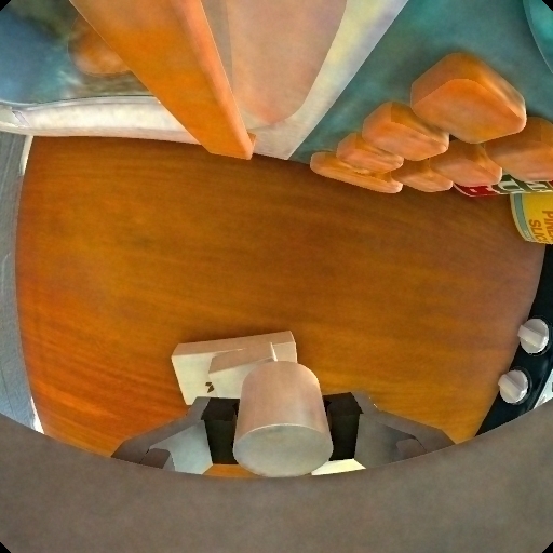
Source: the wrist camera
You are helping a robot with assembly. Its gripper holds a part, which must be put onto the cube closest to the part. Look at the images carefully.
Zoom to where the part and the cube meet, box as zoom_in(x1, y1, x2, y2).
zoom_in(190, 260, 420, 490)
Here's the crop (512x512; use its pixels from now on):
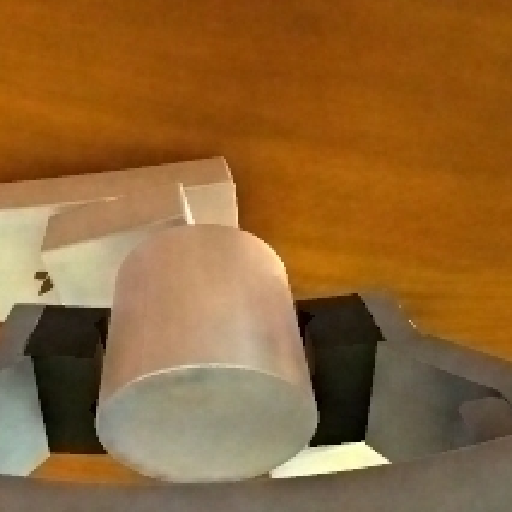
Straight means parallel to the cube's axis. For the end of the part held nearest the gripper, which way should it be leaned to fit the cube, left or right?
right
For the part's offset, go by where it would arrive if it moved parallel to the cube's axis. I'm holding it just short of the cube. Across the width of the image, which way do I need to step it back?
To the left.
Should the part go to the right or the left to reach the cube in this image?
The left
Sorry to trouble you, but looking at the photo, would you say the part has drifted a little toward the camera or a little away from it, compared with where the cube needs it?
toward
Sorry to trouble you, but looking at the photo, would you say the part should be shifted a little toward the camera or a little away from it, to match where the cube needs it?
away
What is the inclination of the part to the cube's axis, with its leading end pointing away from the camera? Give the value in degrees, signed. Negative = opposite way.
-5
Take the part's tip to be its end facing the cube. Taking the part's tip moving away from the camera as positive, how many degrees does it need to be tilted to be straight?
5°
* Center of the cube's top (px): [135, 295]
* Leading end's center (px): [201, 290]
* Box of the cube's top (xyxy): [36, 213, 226, 362]
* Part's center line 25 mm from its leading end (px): [206, 406]
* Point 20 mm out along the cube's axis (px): [137, 363]
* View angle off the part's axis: 42°
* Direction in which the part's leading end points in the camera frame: [-0.01, -0.29, 0.96]
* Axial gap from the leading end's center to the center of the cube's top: 1.44 cm
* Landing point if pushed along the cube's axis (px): [192, 247]
